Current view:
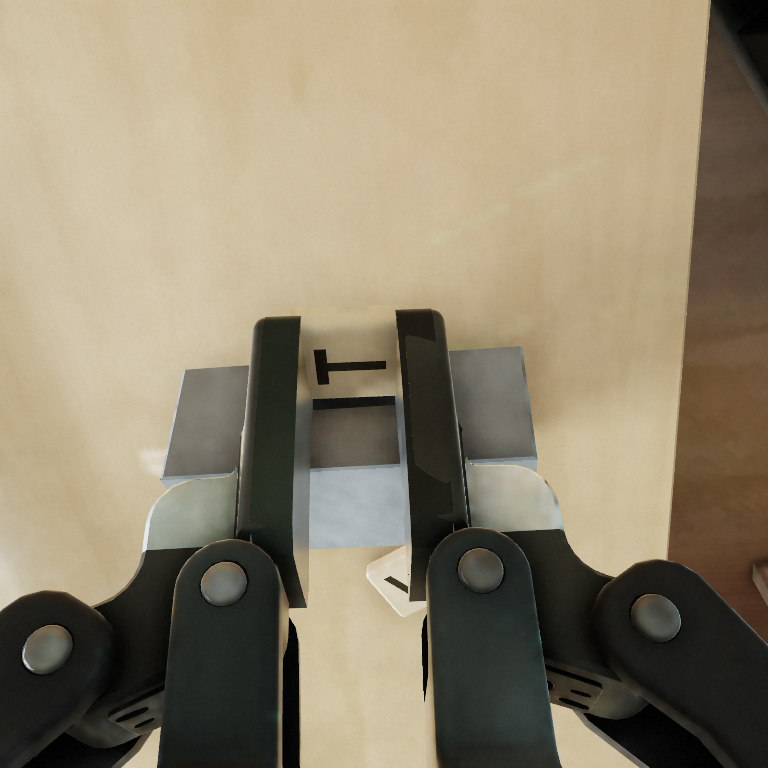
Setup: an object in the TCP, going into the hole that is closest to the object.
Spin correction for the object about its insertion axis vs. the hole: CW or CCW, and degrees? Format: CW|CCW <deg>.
CW 3.2

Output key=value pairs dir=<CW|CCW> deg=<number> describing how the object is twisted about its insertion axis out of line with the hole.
dir=CCW deg=3.2

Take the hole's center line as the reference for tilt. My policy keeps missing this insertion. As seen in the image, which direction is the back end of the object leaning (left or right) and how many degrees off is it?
Right, 6.6 degrees

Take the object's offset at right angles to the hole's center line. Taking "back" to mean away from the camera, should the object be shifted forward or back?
back

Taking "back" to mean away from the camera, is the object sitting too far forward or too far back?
too far forward

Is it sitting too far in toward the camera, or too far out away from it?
Too far in toward the camera
